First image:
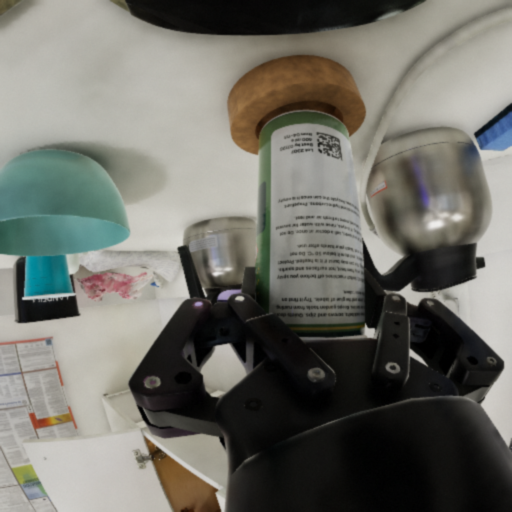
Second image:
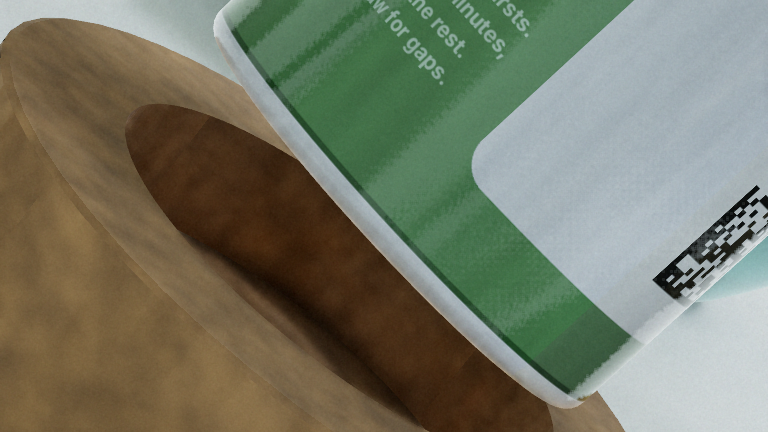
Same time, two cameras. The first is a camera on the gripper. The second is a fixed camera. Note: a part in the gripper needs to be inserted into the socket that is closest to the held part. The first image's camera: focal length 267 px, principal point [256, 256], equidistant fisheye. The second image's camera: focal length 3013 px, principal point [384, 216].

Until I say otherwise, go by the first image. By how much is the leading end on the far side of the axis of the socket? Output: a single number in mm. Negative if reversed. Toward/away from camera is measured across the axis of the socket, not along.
+0.4
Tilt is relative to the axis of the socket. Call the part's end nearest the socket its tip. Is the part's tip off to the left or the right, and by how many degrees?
The right, 8°
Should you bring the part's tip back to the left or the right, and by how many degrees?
The left, 8°
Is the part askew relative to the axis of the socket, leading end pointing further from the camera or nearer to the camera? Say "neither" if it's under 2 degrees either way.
further
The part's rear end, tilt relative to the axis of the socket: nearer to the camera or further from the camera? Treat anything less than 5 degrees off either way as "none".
nearer
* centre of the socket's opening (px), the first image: [299, 127]
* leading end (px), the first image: [304, 138]
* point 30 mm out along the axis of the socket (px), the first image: [308, 163]
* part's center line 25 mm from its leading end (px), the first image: [305, 167]
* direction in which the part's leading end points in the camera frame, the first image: [0.03, -0.98, 0.21]
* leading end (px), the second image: [386, 220]
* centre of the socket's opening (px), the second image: [343, 277]
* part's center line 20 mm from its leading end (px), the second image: [507, 108]
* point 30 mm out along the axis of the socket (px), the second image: [493, 90]
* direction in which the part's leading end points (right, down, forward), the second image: [-0.73, 0.67, 0.10]
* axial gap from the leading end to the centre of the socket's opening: 9.4 mm
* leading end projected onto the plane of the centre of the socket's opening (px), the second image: [340, 277]
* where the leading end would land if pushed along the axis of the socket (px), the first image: [301, 127]
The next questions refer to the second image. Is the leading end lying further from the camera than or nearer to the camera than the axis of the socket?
nearer
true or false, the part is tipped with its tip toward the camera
true
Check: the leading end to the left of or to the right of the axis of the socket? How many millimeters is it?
0.3 mm left
